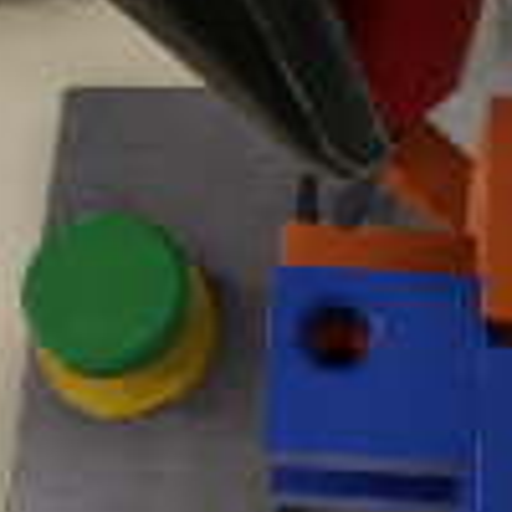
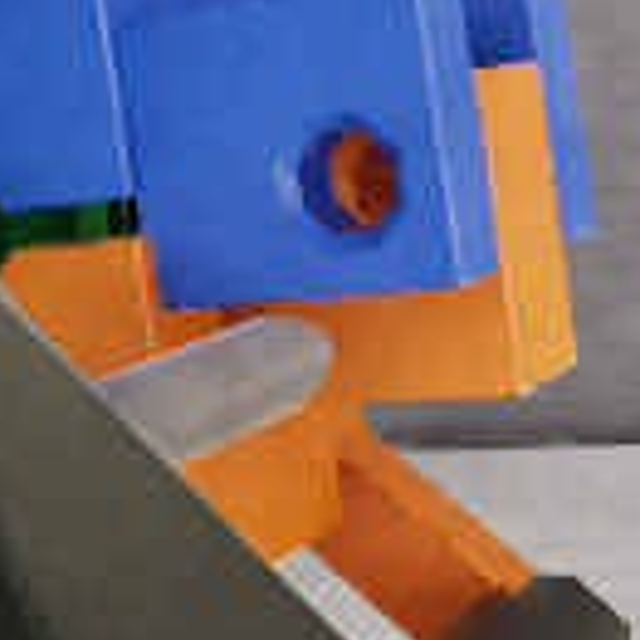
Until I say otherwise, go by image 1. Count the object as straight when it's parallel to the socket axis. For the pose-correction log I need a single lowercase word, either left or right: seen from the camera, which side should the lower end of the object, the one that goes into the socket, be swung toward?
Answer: right
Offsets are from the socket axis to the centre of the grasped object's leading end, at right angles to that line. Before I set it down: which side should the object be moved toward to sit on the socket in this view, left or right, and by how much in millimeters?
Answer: Left, 1 millimeter
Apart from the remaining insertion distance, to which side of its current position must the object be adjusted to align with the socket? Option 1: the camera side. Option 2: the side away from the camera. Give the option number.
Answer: 1
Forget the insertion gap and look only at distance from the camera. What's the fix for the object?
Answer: Move it toward the camera.
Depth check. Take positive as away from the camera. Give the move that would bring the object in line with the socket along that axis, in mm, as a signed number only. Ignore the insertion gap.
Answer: -10
